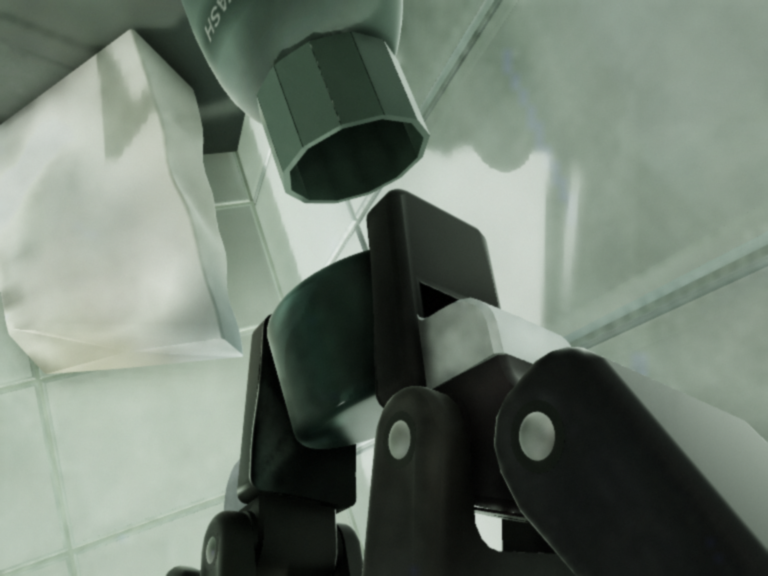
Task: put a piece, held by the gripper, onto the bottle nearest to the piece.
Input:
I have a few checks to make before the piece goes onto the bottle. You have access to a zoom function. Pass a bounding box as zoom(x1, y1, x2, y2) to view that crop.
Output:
zoom(80, 0, 550, 470)
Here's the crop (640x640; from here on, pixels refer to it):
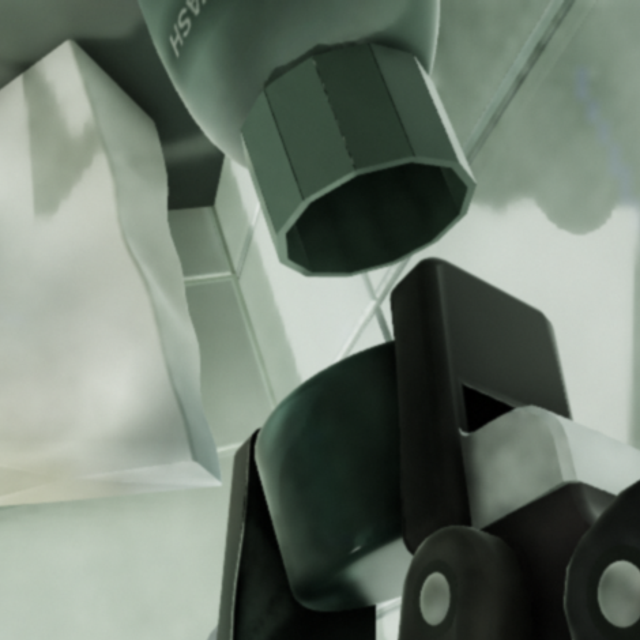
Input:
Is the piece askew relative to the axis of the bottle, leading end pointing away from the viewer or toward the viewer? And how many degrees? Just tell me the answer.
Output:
Away, 8°
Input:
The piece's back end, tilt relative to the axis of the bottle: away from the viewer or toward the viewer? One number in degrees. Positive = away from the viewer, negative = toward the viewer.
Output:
-8
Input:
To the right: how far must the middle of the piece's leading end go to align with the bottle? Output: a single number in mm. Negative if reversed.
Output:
9.1
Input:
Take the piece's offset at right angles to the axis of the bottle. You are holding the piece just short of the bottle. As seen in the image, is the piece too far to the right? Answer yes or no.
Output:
No
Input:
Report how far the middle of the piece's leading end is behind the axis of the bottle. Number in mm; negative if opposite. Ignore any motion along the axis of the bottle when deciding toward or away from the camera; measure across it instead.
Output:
-4.6
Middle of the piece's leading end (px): (378, 402)
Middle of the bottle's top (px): (377, 224)
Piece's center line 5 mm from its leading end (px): (389, 433)
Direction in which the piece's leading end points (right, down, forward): [-0.33, -0.86, 0.40]
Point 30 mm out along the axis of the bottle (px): (443, 396)
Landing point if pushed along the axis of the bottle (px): (316, 231)
